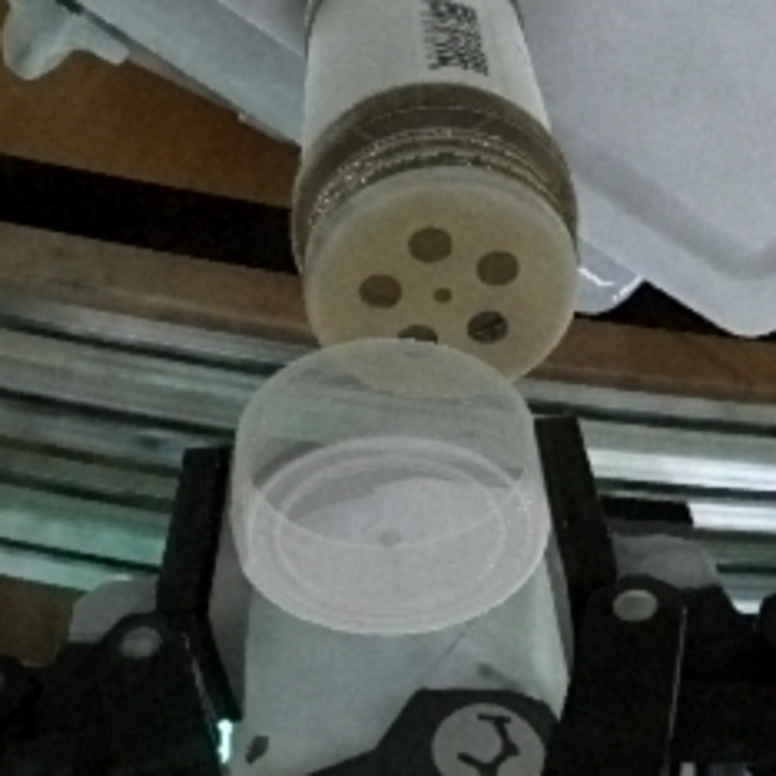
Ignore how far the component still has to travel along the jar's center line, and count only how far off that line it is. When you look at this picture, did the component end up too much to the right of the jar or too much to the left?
left

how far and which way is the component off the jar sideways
10 mm left

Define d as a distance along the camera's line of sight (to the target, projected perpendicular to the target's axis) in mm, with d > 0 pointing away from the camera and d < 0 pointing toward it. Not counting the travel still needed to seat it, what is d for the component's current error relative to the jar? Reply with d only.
21

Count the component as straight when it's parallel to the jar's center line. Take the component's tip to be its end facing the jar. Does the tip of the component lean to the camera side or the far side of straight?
It leans to the camera side, by 2°.
